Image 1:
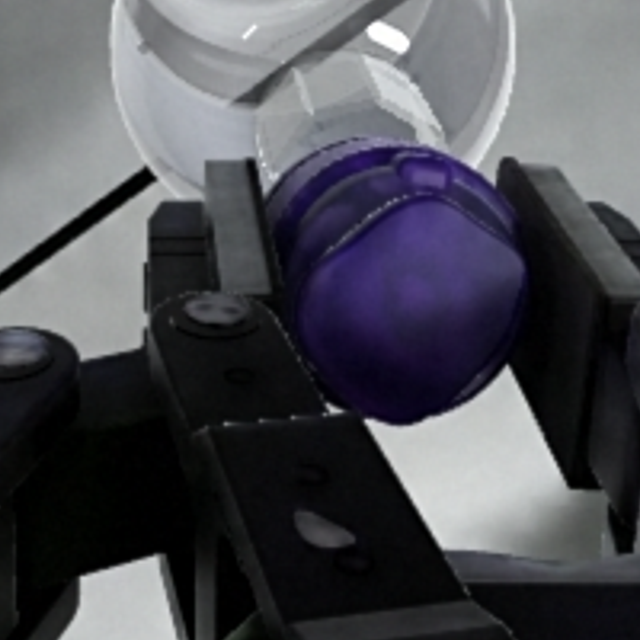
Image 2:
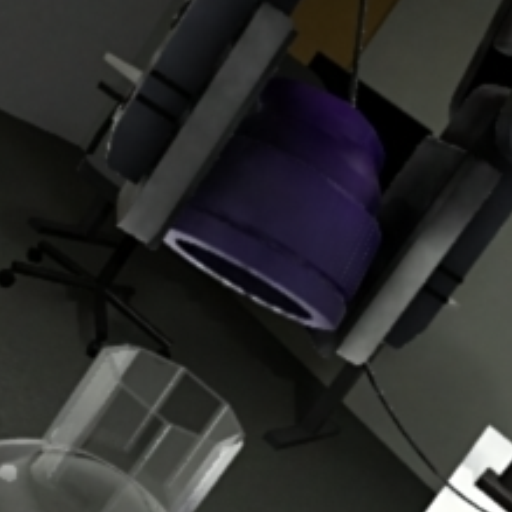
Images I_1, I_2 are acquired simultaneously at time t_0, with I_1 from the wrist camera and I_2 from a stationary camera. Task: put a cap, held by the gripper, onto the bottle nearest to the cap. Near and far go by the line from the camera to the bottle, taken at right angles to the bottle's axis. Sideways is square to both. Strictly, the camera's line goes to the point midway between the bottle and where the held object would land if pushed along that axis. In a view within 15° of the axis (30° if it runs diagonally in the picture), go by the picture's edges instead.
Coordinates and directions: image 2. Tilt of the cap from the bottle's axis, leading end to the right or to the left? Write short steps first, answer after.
Leading end at [243, 281]
20 mm back along its center line: [306, 170]
If it were straight, that would be at [319, 173]
The difference has a component of 13.0 px to the left
At about 6.61 px/mm, that's 13.0 / 6.61 = 2.0 mm
Its tail end leans asin(2.0 / 20) = 6° that way, so its leading end points to the right
So: right
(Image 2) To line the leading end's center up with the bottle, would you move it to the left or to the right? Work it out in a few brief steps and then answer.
Leading end at [243, 281], bottle at [175, 392]
Gap along the axis ≈ 21.5 mm
Pushed straight on, it lands at [166, 389]
Its miss has a component of 9.5 px to the left
Scale that way ≈ 6.32 px/mm
Offset = 9.5 / 6.32 = 1.5 mm
So: right
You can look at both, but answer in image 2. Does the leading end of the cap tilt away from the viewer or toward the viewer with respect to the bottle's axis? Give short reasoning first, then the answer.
If it were straight, the cap would be seen about 78° from end-on
It's seen about 97° from end-on
Its tail end leans 97 - 78 = 19° away from the viewer, so its leading end points toward the viewer
So: toward
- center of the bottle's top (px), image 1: [360, 185]
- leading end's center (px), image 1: [372, 264]
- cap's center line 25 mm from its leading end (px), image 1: [412, 301]
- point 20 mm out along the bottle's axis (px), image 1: [385, 252]
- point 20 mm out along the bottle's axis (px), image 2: [246, 292]
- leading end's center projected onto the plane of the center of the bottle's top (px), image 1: [346, 191]
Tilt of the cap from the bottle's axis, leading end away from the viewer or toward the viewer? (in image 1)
away
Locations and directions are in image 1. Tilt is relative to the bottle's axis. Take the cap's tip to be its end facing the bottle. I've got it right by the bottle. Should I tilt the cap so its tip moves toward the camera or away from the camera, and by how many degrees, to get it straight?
Tip toward the camera, 18°
